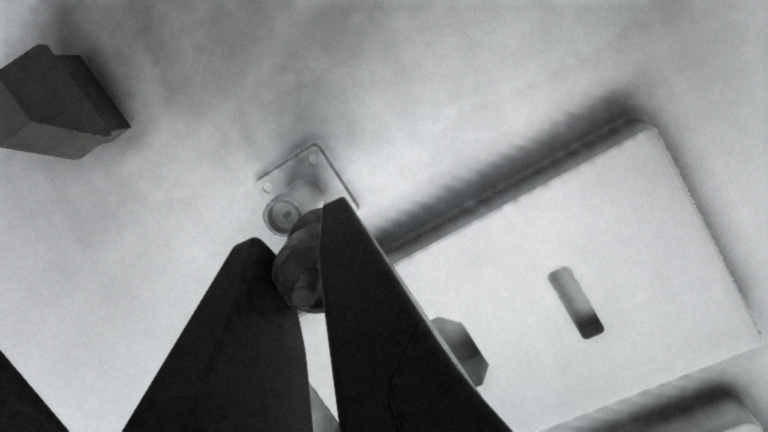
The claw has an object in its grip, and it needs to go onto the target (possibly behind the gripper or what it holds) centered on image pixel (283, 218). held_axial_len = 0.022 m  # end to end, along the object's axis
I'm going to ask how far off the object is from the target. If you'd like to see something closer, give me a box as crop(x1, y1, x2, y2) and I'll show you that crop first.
crop(210, 130, 460, 380)
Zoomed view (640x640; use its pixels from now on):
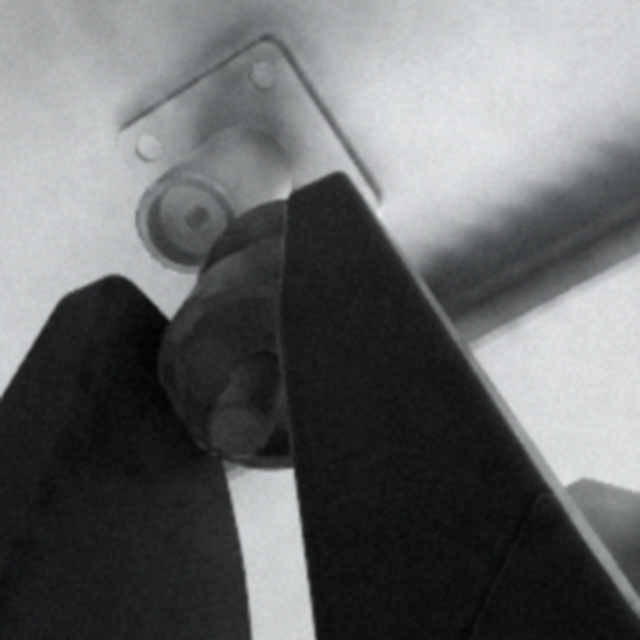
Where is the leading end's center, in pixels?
[302, 290]
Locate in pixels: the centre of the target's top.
[187, 226]
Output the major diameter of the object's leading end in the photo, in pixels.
199 px
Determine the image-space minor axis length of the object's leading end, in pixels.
181 px
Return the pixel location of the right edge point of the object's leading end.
[401, 292]
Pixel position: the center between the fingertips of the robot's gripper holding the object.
[234, 288]
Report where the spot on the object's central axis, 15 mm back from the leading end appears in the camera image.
[262, 377]
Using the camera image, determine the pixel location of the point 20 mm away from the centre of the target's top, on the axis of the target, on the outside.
[76, 326]
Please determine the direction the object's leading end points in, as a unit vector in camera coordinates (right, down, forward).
[0.07, -0.31, 0.95]
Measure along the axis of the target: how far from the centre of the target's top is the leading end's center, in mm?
1 mm
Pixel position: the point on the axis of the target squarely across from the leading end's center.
[180, 232]
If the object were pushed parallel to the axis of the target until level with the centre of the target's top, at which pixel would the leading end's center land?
[307, 283]
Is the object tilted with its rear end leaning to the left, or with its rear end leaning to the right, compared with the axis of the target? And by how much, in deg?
right, 5°
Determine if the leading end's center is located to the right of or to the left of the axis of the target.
right
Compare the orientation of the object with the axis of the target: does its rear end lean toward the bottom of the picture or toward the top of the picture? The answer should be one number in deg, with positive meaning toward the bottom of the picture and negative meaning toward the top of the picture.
1
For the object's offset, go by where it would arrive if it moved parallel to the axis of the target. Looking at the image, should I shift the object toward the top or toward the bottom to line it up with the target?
Shift it toward the top of the image.
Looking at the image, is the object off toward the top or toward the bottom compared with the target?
It's off toward the bottom of the image.
